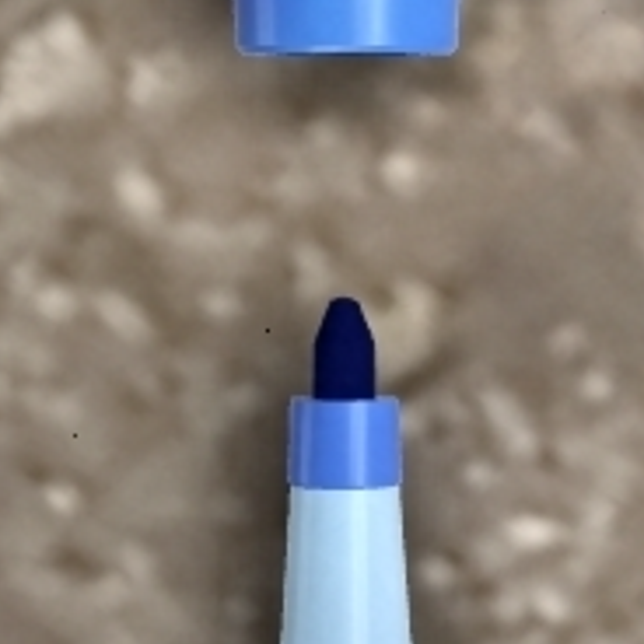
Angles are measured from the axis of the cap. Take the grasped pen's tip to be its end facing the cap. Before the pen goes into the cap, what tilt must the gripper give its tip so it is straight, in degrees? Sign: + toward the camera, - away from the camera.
+5°
